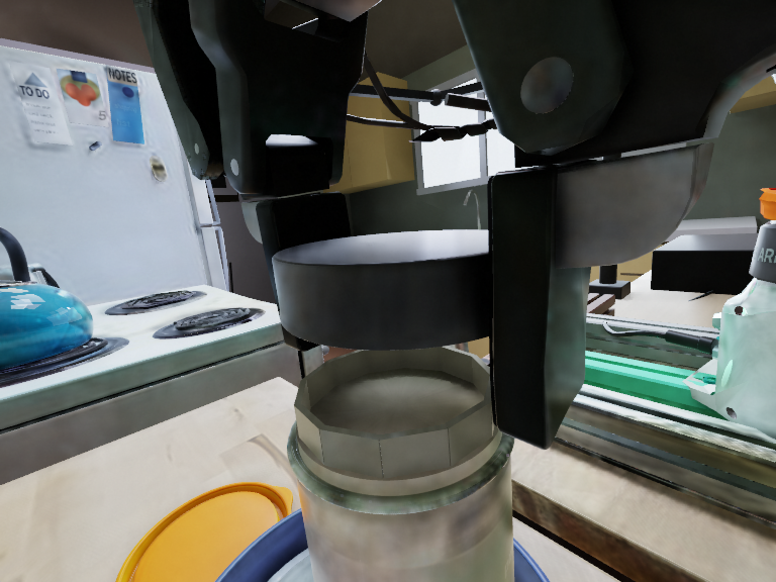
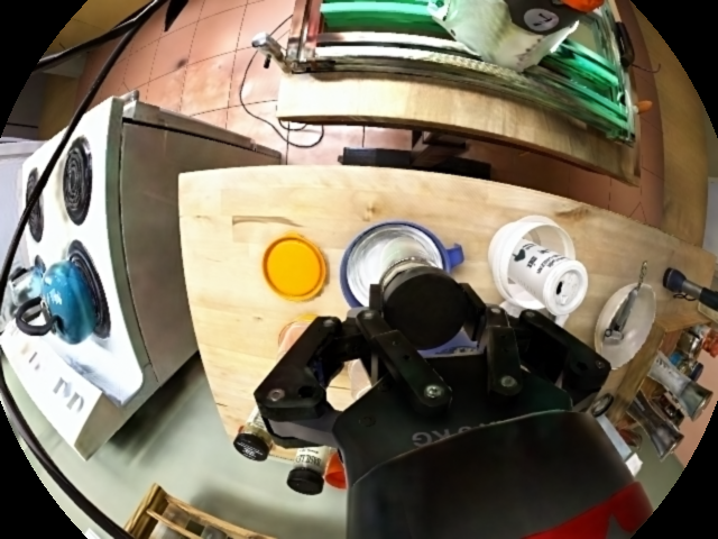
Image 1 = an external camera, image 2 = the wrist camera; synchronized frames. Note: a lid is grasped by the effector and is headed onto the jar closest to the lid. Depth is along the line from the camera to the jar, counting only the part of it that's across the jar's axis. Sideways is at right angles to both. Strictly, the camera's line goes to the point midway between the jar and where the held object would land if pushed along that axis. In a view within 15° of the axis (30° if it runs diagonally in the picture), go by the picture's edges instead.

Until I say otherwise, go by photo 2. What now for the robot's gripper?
Tilt the lid's tail end 2.5 degrees left, pivoting on its leading end. Shift the lid 3.7 mm left and 0.5 mm farther from the camera. Then guide it straight on.
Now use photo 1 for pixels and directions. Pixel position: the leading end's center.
(403, 301)
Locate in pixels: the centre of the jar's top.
(394, 377)
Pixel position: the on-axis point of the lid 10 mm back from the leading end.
(401, 253)
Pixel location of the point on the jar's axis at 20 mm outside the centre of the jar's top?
(385, 289)
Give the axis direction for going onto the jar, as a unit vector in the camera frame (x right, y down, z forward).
[0.10, 0.98, 0.20]
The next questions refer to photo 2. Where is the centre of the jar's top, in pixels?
(414, 297)
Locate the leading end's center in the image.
(422, 305)
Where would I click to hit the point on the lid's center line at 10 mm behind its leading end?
(426, 312)
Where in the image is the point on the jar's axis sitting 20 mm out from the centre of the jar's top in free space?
(417, 309)
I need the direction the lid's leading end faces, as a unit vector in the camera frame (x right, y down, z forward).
[0.04, -0.30, 0.95]
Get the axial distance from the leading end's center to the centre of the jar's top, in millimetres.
17.4 mm
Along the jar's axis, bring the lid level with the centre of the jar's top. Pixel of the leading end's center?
(419, 294)
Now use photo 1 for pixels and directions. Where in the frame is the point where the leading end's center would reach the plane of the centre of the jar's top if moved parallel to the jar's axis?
(410, 377)
